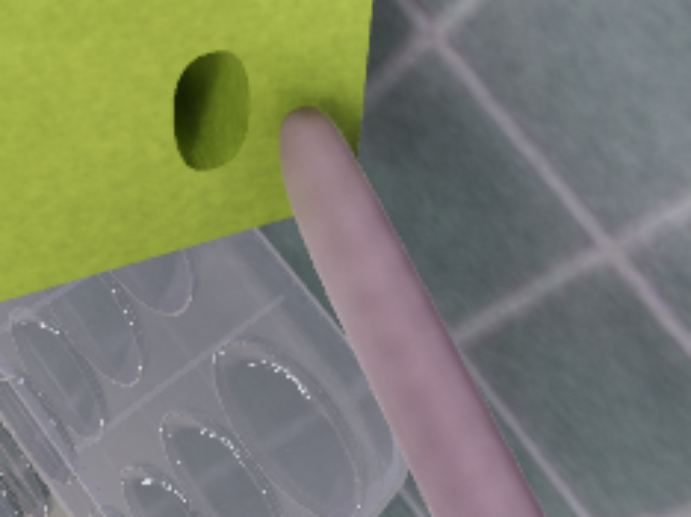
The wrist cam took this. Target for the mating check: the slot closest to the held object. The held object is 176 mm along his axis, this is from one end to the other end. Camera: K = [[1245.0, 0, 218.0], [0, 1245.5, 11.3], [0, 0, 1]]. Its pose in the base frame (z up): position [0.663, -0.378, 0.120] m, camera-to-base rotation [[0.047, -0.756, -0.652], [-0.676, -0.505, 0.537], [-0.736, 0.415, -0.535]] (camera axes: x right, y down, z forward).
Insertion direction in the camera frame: [-0.33, -0.63, 0.70]
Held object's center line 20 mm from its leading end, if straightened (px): (368, 264)

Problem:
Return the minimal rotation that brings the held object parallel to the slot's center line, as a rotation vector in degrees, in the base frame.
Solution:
[3, -1, -3]

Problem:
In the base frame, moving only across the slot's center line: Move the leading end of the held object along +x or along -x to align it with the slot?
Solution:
+x

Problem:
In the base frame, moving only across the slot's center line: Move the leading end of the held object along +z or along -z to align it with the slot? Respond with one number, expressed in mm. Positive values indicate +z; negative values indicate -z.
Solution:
+8.5
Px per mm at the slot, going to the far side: 6.0

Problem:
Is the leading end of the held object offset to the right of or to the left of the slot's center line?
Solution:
Right
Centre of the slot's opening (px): (211, 113)
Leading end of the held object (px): (294, 126)

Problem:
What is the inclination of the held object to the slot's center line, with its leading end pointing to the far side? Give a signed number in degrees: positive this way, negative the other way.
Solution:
+4

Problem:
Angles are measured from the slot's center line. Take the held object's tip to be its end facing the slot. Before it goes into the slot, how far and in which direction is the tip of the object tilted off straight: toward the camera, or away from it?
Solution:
4° away from the camera

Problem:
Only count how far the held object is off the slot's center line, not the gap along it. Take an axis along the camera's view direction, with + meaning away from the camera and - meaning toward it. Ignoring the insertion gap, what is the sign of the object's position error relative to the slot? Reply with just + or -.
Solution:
+

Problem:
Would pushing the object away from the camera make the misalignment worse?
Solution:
Yes
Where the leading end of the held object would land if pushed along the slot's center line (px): (287, 114)
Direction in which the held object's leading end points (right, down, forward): [-0.29, -0.60, 0.75]

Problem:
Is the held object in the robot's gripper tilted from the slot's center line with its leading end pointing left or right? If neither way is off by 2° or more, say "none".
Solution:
none
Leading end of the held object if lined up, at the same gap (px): (218, 126)
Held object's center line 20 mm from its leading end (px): (361, 259)

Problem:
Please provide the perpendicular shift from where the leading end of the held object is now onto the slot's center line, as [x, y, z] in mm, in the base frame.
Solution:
[2.9, 3.6, 8.5]

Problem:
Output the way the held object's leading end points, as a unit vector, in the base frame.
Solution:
[-0.05, 0.90, -0.43]
